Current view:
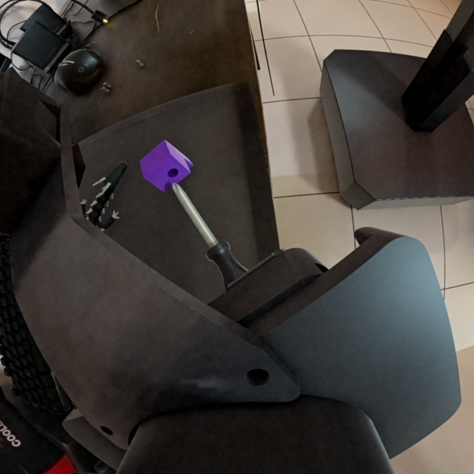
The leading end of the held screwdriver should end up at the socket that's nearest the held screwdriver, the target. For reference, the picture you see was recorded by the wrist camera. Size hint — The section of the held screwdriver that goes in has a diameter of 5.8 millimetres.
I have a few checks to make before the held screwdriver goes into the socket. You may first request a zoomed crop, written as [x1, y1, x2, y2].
[140, 140, 240, 240]
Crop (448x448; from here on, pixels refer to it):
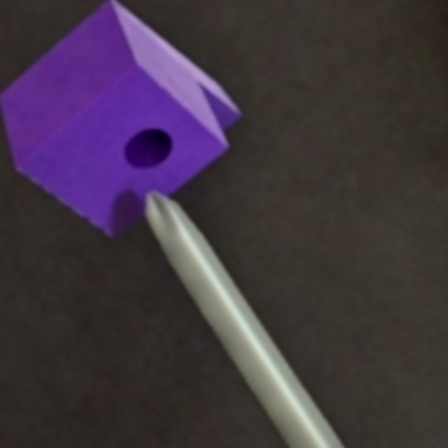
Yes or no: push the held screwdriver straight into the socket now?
No. Swing the held screwdriver's tail end 10° left and 16° to the near side, pivoting on its leading end. Move the held screwdriver 2.0 mm right and 1.1 mm to the near side. Then slide it straight in.
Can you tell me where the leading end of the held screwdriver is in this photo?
x=151, y=194
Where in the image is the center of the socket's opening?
x=148, y=149
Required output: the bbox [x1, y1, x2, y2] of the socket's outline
[123, 128, 172, 168]
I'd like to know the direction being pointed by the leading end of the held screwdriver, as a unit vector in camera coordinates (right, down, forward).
[-0.56, -0.80, 0.20]
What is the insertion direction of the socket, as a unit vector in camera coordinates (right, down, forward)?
[-0.41, -0.77, 0.49]
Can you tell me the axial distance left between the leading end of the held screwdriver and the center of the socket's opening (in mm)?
8.7 mm
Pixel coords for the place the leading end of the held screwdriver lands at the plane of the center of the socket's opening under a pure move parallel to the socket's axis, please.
x=137, y=158
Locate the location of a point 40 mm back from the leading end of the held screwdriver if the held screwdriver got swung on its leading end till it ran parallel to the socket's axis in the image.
x=231, y=398
